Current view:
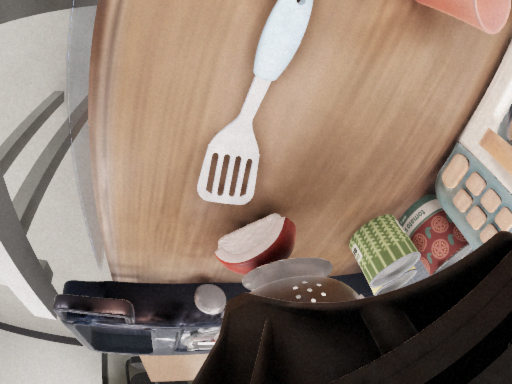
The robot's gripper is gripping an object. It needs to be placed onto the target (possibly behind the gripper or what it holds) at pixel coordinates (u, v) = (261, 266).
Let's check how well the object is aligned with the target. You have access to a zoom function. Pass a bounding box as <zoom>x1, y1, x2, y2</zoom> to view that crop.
<zoom>200, 200, 340, 340</zoom>
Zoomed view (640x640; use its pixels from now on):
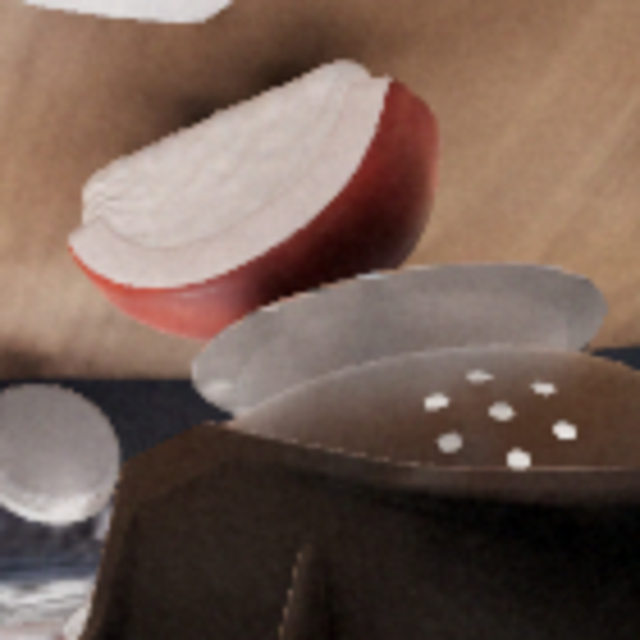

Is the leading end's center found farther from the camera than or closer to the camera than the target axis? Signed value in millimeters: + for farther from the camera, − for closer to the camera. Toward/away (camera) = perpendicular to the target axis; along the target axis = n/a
3.6

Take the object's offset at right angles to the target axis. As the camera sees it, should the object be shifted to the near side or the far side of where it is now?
the near side

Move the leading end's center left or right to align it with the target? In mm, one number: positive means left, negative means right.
14.6

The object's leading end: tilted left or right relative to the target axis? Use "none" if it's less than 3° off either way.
right

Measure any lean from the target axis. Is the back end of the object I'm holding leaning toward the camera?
No.

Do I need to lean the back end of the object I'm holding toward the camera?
Yes.

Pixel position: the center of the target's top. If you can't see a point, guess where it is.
[279, 302]

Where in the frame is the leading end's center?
[401, 351]

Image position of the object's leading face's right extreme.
[604, 307]

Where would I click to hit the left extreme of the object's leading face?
[197, 386]

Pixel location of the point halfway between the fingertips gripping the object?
[192, 465]

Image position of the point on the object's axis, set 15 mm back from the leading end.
[418, 447]

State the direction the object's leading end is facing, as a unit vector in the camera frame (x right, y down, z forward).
[-0.10, -0.75, 0.66]

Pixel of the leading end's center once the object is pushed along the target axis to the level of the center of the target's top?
[377, 282]
